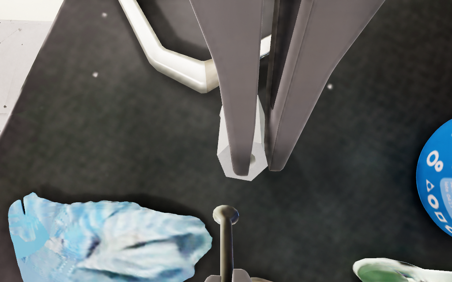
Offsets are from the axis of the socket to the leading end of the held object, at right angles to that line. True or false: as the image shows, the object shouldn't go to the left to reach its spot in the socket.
True
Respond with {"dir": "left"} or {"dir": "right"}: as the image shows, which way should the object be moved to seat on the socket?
{"dir": "right"}
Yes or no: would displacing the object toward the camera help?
Yes
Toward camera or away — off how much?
2.4 mm away from the camera.
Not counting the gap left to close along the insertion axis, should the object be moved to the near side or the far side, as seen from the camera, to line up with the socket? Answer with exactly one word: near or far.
near
